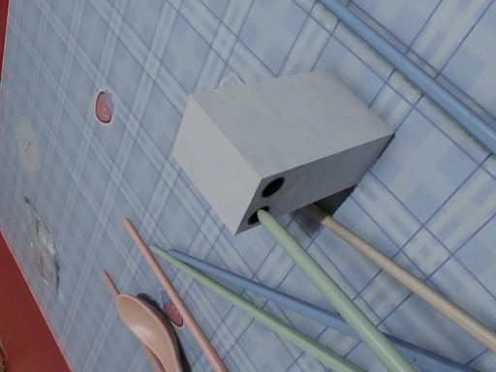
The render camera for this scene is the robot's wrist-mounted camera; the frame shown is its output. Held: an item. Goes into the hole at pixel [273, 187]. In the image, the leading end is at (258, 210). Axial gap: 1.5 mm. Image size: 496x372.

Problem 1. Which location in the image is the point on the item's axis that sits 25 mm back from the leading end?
(304, 261)
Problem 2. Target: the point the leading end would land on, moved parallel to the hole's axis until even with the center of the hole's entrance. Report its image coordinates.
(256, 207)
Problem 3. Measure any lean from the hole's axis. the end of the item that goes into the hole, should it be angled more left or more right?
right
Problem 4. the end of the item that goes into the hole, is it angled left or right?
left
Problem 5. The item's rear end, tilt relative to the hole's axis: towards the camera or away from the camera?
Towards
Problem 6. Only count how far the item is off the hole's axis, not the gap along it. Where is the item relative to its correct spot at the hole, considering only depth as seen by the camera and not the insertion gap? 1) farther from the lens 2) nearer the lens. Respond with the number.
1
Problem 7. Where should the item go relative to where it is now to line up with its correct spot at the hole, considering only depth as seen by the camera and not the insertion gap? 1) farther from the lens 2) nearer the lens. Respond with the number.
2
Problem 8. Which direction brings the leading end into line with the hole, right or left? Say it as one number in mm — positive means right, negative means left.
9.0
